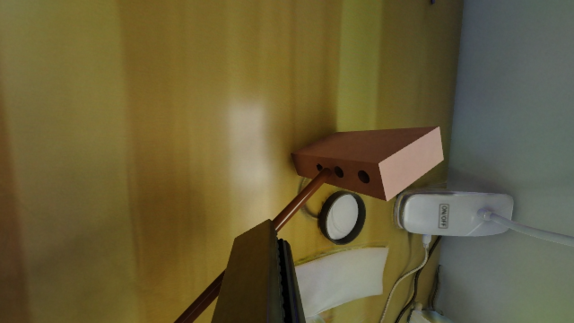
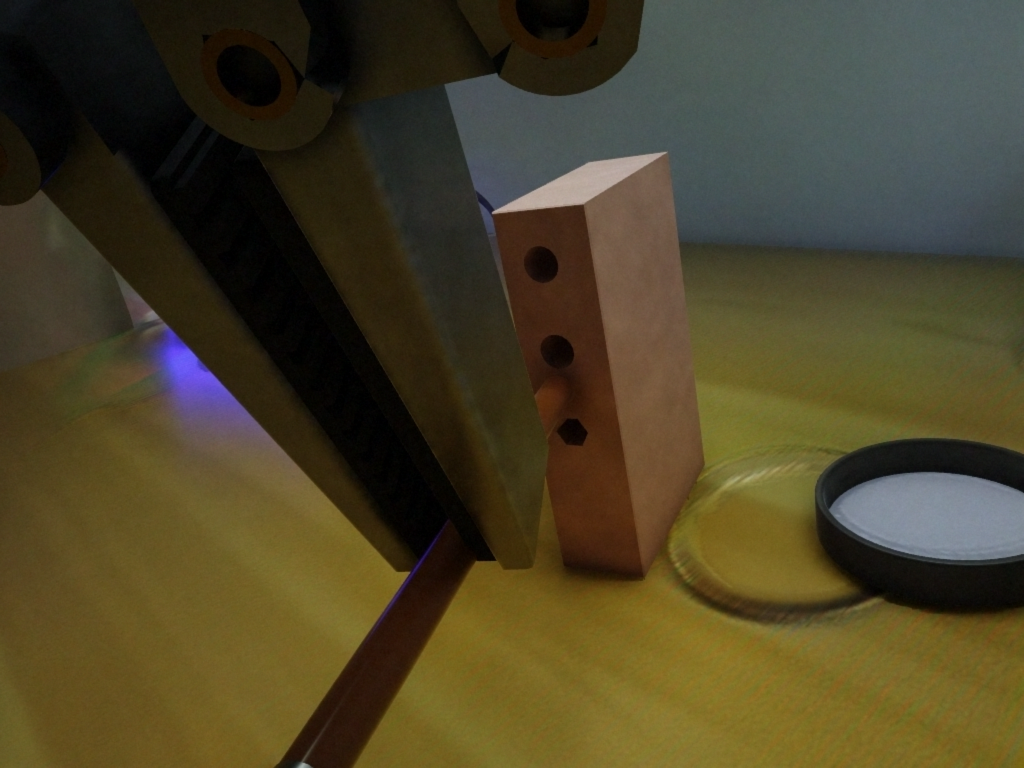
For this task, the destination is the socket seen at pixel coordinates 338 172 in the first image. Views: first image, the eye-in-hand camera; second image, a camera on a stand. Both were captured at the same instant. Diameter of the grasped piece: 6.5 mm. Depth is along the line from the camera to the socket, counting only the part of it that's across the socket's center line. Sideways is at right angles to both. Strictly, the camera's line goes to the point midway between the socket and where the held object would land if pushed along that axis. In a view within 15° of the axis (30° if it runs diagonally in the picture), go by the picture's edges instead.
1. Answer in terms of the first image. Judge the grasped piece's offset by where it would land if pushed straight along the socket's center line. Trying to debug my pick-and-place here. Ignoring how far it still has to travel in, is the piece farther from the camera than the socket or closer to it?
Farther

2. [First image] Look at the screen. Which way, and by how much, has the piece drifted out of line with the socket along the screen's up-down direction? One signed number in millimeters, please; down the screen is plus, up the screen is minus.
-3.9 mm

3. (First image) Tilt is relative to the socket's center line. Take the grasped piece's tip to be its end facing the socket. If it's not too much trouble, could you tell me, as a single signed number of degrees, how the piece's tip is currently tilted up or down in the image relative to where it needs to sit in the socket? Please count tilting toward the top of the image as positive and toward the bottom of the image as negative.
+14.9°

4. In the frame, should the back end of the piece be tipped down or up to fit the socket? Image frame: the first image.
up

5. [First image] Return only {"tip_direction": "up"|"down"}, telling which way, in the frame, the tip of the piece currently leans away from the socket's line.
{"tip_direction": "up"}
